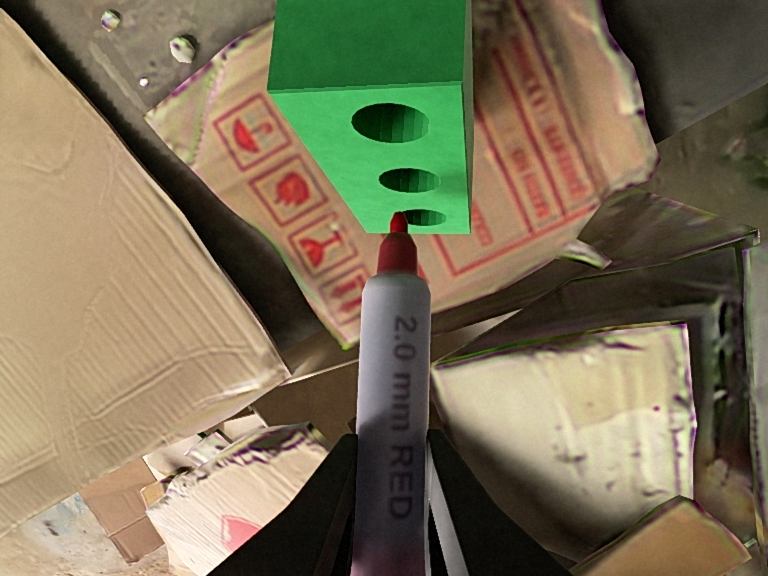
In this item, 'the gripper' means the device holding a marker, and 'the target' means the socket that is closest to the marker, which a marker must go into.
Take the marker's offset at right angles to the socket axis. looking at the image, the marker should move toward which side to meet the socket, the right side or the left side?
the right side
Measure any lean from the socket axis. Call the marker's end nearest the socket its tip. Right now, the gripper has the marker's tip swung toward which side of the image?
Left
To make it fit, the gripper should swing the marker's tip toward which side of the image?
Right
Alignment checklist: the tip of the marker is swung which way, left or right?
left
